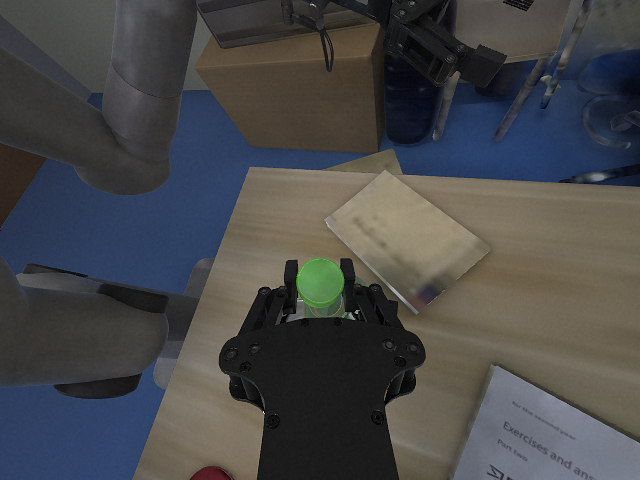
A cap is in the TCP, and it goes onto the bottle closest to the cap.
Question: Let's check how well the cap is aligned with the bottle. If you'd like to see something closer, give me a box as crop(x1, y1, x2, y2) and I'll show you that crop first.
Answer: crop(250, 220, 380, 350)
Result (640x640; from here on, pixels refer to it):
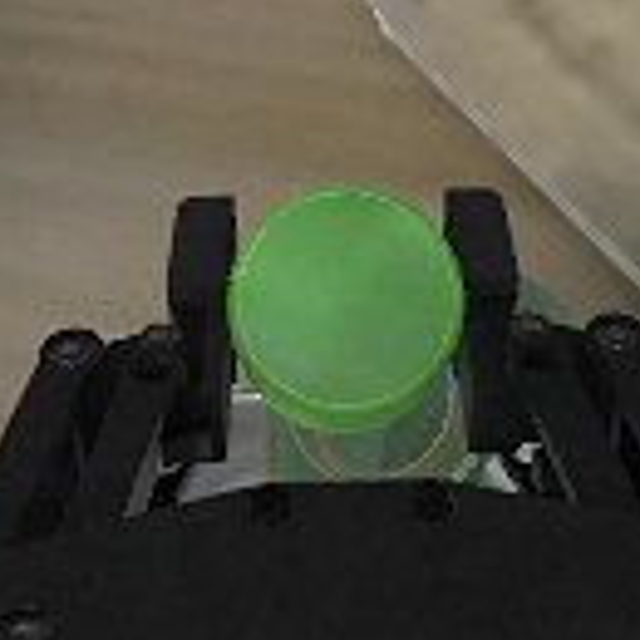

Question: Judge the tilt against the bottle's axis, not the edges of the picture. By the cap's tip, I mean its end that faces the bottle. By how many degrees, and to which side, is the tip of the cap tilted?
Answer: 15° to the left

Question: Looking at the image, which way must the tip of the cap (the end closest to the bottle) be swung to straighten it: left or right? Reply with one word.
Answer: right

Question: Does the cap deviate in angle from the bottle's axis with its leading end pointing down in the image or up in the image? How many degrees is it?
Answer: Up, 1 degree

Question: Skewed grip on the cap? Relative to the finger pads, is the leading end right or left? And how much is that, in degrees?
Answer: 0 degrees

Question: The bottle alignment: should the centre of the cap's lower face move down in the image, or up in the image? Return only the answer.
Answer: Down

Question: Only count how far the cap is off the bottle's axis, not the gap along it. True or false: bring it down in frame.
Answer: True

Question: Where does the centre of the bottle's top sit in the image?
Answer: (371, 393)

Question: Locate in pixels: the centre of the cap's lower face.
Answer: (343, 320)

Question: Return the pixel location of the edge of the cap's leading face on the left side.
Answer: (232, 321)

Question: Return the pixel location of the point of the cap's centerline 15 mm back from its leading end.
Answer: (343, 298)

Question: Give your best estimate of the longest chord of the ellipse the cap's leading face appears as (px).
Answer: 221 px

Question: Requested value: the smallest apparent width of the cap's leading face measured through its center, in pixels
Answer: 219 px

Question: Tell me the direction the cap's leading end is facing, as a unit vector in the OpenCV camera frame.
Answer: [0.00, 0.35, 0.94]

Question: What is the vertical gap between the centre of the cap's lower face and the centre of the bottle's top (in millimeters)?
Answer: 4.7 mm

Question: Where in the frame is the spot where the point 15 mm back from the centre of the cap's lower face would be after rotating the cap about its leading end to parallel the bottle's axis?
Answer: (313, 297)

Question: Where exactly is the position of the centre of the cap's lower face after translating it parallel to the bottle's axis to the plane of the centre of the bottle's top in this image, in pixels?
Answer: (351, 327)

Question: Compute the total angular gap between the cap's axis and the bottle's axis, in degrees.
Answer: 15 degrees
